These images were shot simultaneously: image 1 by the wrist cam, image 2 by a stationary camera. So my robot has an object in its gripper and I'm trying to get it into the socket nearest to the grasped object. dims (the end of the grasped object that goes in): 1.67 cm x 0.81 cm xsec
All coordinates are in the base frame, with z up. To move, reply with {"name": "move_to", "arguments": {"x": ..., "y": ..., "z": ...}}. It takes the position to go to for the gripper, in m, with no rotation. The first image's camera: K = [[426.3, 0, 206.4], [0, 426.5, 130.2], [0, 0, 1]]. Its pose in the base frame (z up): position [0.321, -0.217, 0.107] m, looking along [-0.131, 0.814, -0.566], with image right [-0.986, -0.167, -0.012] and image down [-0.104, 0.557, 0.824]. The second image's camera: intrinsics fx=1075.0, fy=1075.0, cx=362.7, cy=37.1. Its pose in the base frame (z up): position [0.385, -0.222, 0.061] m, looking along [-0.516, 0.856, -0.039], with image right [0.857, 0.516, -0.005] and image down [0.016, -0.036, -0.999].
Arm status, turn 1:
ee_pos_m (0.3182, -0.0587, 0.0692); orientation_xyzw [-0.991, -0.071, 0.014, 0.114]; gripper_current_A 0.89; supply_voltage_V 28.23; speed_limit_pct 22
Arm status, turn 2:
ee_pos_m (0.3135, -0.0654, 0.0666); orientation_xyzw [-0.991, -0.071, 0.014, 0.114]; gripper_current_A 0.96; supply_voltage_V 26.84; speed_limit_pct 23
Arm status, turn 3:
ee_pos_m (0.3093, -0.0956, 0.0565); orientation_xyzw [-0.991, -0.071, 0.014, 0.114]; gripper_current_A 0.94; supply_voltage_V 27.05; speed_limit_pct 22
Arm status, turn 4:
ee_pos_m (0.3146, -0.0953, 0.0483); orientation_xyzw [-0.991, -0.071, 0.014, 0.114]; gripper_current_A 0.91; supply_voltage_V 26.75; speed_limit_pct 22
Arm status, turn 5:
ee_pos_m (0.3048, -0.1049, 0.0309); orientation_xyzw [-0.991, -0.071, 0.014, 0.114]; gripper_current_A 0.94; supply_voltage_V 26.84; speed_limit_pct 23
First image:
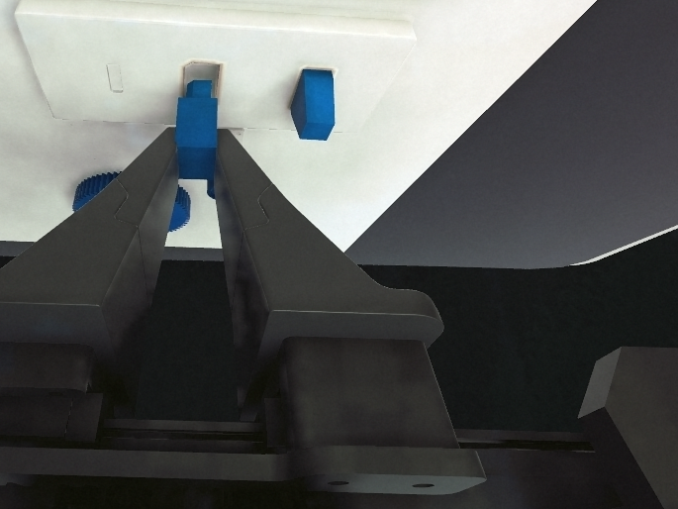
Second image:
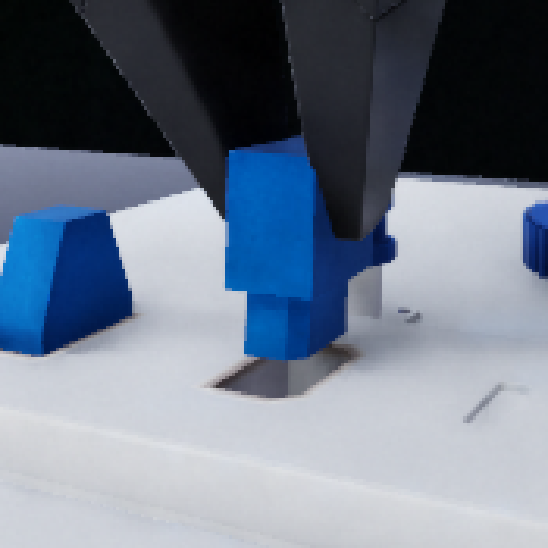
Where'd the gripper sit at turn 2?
(0.3135, -0.0654, 0.0666)
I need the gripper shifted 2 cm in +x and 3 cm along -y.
{"name": "move_to", "arguments": {"x": 0.3248, "y": -0.1349, "z": 0.0309}}
